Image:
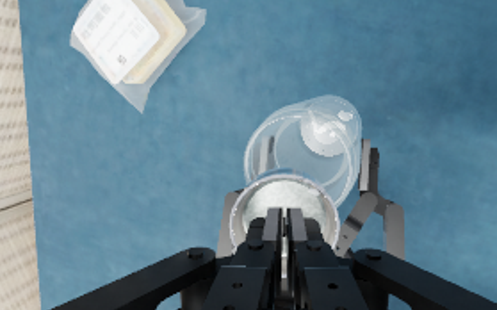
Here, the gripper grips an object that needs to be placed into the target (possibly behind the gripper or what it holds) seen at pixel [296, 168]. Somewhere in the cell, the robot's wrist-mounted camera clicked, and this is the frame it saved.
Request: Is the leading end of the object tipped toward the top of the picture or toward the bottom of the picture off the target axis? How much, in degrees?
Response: Down, 1°
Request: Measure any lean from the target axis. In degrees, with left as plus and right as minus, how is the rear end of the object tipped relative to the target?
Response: -12°
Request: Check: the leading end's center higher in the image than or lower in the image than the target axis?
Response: Lower
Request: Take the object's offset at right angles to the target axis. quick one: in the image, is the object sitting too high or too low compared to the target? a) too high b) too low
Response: b
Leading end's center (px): (284, 211)
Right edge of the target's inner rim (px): (347, 171)
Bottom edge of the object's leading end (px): (284, 253)
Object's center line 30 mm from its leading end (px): (284, 235)
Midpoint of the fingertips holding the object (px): (284, 233)
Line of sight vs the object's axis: 20°
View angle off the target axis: 17°
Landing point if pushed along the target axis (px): (290, 202)
